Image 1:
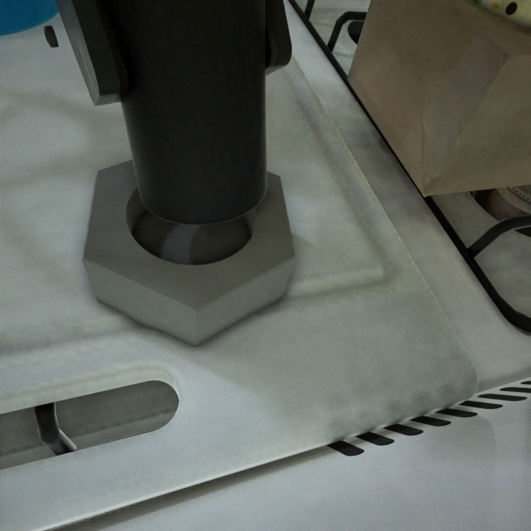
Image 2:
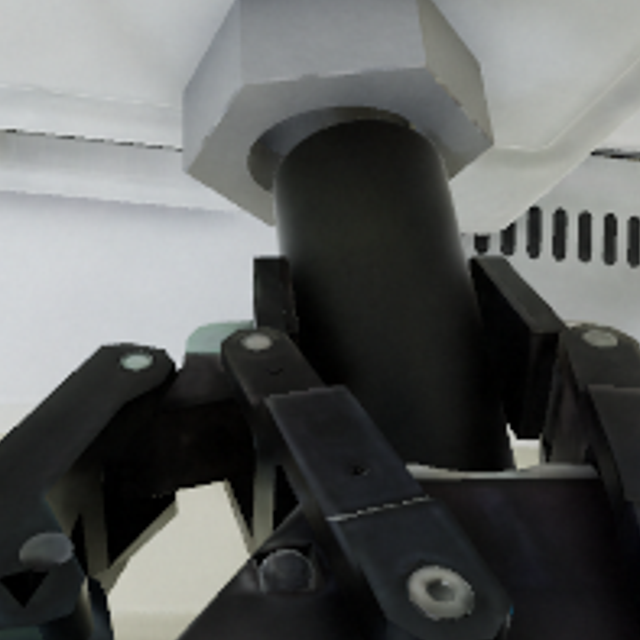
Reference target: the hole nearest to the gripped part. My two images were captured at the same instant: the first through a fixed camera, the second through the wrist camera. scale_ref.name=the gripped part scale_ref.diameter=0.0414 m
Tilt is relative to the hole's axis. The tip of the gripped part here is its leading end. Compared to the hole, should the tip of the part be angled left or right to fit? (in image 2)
Right.

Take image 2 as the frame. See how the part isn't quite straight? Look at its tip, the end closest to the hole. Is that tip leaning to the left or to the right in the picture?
Left

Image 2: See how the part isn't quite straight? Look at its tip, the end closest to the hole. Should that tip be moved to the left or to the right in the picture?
Right

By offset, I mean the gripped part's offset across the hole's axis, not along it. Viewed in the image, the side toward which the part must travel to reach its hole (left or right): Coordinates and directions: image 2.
Left

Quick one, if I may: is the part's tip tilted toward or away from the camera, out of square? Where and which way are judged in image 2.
Away
